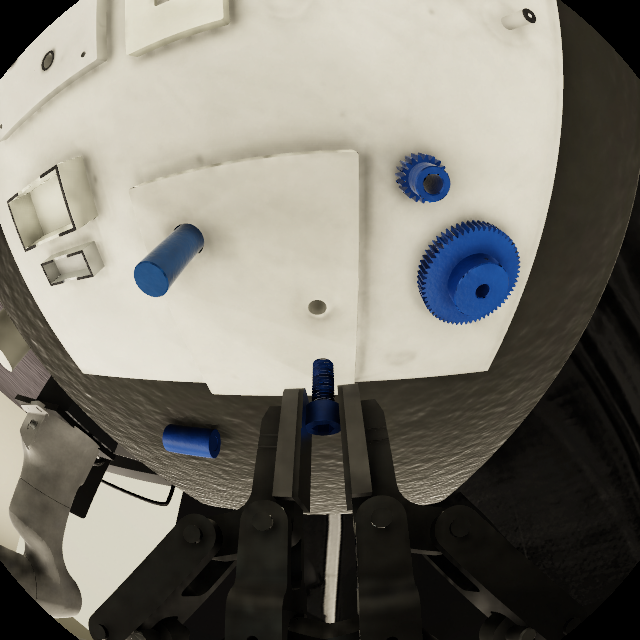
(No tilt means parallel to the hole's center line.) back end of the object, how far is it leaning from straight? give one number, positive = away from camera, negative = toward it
+3.8°
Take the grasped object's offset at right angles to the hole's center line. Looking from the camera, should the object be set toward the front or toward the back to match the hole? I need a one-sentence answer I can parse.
It should be set toward the back.
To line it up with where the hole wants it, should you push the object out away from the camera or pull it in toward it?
Push out
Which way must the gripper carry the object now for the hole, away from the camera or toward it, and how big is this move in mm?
Away from the camera, 4.9 mm.
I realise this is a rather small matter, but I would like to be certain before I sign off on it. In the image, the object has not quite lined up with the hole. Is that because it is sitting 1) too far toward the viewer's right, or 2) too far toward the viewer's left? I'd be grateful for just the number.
1
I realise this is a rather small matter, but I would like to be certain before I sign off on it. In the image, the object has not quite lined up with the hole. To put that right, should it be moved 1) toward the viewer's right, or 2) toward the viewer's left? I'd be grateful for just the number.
2
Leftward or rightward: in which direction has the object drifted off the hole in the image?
Rightward
